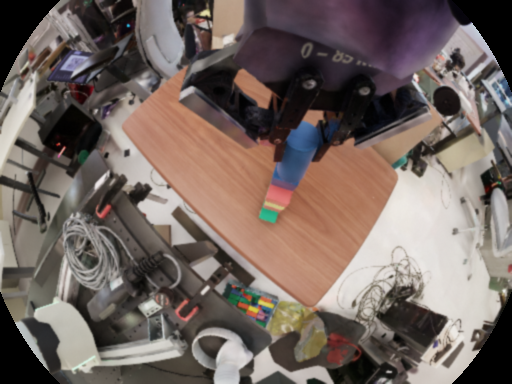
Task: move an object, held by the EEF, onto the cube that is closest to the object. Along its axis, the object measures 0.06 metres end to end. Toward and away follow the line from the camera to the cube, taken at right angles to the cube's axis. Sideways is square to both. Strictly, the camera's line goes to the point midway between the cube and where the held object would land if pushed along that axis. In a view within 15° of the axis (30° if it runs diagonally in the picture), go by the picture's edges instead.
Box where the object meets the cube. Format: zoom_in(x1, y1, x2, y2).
zoom_in(240, 110, 340, 210)
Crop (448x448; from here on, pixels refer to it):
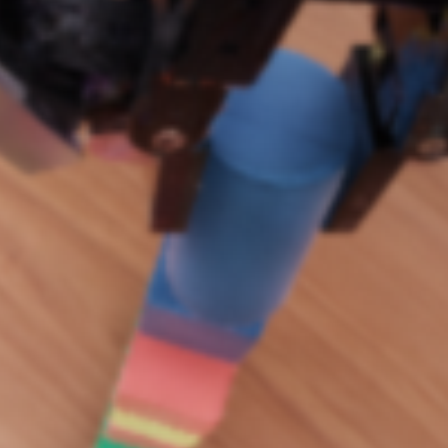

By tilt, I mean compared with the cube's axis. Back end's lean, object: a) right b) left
b

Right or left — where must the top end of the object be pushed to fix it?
It must be pushed to the right.

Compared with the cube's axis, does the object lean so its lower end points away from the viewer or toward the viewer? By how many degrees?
6 degrees toward

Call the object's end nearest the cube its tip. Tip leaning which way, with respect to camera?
Toward the camera.
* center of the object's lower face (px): [229, 269]
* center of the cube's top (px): [220, 264]
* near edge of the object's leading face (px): [202, 322]
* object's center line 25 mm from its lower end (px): [246, 215]
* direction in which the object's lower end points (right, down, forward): [0.03, 0.34, 0.94]
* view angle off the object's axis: 28 degrees
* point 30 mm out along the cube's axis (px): [242, 217]

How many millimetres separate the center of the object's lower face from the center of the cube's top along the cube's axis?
Can't tell exactly from this far: roughly 0 to 13 mm. A closer look would help.
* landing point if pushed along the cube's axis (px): [224, 279]
